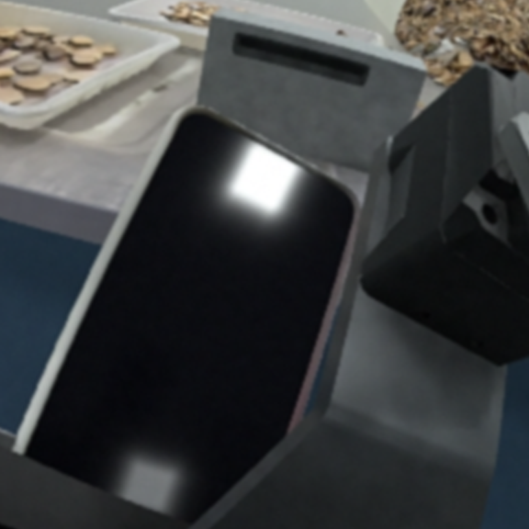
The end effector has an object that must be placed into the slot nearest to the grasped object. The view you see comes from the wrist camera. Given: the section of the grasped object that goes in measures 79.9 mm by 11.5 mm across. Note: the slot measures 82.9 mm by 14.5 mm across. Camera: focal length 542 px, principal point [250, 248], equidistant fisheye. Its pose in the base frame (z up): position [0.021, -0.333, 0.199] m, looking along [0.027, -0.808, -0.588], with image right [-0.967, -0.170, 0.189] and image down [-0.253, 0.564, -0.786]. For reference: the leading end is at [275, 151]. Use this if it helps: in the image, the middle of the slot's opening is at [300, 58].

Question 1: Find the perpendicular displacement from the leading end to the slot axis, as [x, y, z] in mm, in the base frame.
[2.4, 0.0, 0.3]
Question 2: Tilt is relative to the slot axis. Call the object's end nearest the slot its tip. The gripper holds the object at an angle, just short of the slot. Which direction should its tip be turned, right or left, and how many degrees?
Left, 3 degrees
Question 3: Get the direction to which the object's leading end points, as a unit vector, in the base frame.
[-0.09, -0.87, 0.49]
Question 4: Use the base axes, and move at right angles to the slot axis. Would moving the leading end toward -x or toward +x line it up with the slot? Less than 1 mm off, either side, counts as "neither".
+x
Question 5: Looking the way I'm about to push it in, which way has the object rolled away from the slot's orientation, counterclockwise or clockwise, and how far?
Clockwise, 20°.
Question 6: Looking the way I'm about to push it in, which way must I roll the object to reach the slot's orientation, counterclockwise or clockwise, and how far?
Counterclockwise, 20°.
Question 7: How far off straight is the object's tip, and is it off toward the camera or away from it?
29°, toward the camera
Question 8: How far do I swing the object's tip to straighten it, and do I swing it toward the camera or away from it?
29°, away from the camera
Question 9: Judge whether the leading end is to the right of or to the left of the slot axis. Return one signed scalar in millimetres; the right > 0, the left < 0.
+2
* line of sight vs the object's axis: 55 degrees
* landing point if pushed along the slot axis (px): [304, 60]
